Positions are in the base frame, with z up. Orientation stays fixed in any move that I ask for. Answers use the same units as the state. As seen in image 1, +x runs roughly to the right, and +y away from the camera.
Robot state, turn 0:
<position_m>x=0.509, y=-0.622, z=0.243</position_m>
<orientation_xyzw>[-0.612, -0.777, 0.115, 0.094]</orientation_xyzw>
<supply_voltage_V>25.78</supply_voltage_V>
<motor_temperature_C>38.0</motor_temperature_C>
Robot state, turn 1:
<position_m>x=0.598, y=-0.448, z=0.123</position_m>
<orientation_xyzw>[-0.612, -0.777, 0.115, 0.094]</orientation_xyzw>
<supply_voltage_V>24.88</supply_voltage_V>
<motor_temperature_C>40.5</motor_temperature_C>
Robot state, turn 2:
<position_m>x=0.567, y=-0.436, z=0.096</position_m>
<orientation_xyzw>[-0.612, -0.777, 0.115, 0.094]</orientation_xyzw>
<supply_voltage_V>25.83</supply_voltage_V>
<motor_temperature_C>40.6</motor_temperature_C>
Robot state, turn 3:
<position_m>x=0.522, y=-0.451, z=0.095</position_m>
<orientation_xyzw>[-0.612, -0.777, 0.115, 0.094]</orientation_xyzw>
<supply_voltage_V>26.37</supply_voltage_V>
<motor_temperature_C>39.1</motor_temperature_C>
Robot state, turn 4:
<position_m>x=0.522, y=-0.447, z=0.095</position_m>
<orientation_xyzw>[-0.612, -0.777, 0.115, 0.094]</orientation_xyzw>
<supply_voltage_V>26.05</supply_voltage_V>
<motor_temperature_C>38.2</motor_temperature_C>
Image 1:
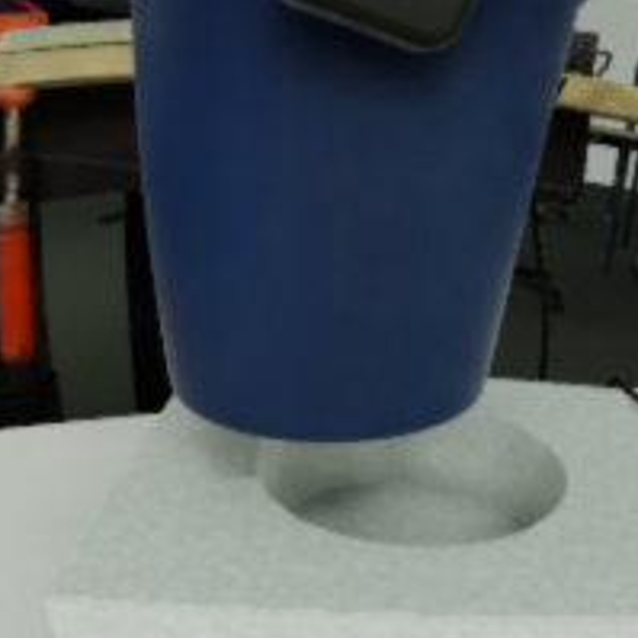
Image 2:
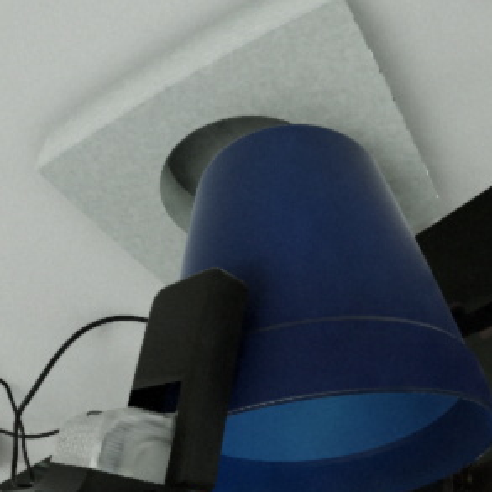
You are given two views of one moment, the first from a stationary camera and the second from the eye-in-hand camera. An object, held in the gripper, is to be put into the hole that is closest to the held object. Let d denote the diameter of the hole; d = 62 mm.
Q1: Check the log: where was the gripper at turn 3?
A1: x=0.522, y=-0.451, z=0.095

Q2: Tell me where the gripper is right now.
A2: x=0.522, y=-0.447, z=0.095

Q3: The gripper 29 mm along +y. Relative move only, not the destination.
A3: x=0.000, y=0.029, z=0.000
